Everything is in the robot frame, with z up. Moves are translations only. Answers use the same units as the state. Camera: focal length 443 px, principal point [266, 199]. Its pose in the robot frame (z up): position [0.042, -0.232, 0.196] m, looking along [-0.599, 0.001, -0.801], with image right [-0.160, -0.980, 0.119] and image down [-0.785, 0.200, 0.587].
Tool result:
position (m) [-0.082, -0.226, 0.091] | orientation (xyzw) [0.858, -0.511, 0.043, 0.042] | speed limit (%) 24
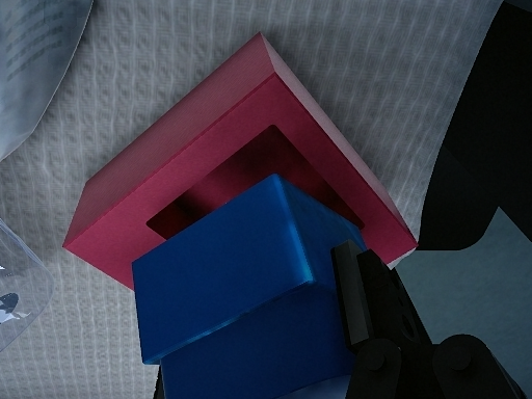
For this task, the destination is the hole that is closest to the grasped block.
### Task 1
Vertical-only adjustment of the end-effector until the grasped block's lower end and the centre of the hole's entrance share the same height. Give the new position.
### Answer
[-0.082, -0.226, 0.072]
